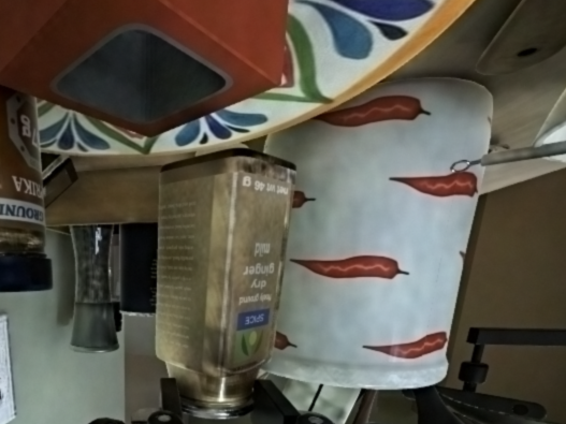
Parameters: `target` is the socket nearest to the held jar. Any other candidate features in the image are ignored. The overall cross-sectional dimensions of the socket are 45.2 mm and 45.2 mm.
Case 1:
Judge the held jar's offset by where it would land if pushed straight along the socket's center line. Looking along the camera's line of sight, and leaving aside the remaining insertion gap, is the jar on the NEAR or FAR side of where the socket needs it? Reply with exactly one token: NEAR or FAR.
FAR
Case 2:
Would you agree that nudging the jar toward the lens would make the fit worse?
No
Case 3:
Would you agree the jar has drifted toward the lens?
No
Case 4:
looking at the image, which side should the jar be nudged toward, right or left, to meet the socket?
left
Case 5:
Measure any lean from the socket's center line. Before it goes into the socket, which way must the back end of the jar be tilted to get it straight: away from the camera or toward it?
The back end must be tilted 4° toward the camera.
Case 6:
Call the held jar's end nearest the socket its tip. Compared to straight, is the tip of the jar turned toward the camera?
Yes
